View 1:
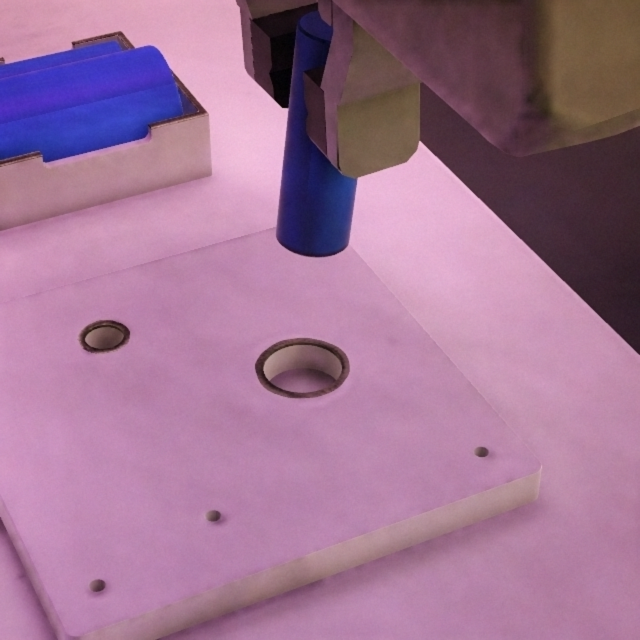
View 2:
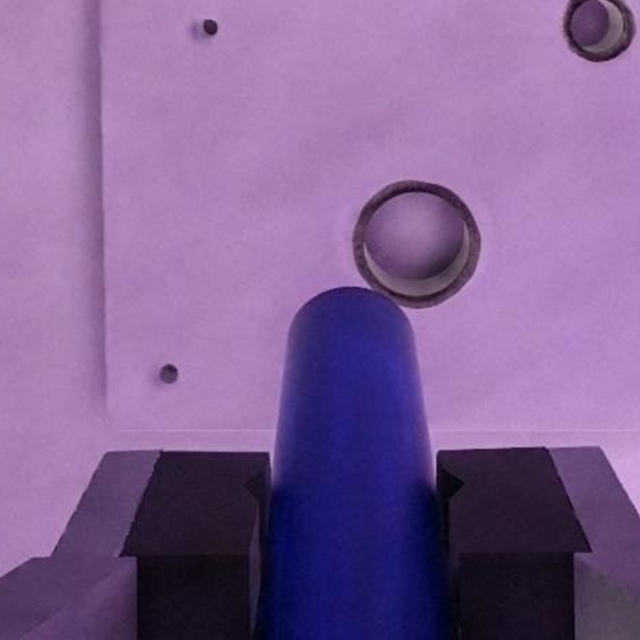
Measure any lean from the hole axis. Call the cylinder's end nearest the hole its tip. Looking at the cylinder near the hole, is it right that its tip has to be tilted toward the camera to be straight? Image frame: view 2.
No

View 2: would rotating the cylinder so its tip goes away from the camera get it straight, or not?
yes

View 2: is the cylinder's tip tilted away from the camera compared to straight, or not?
no

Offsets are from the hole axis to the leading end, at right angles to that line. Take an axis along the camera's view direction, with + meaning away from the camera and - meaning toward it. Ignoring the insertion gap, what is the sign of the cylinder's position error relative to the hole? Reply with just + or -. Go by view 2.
-

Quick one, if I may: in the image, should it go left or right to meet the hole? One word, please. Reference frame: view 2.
right

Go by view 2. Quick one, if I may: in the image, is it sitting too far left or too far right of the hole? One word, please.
left
